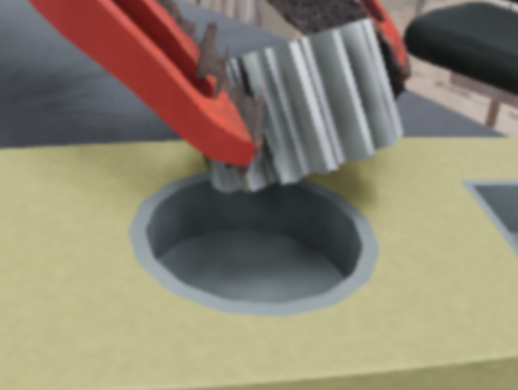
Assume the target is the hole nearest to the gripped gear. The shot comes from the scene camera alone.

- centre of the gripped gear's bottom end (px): (308, 159)
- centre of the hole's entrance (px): (255, 232)
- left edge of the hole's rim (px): (148, 219)
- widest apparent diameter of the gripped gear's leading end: 195 px
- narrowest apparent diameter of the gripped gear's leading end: 34 px
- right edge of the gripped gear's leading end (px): (403, 133)
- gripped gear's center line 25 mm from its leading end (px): (273, 47)
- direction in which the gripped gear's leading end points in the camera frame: [0.32, 0.92, 0.24]
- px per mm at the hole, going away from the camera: 2.8
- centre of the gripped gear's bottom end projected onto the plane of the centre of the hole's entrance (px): (302, 203)
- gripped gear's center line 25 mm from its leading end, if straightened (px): (321, 50)
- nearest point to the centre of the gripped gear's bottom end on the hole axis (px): (259, 186)
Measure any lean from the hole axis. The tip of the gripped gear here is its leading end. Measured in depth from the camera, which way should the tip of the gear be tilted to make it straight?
Away from the camera
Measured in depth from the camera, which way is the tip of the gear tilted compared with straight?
Toward the camera
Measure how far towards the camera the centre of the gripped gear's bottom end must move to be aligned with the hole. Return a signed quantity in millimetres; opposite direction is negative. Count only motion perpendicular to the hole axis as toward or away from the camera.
13.2
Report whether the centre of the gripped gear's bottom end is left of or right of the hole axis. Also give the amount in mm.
right, 9.4 mm
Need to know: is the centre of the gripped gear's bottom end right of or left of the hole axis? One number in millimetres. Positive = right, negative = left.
9.4
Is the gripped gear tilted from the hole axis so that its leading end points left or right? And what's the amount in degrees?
right, 23°
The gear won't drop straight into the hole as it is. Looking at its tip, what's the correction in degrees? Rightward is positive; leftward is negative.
-23°
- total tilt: 30°
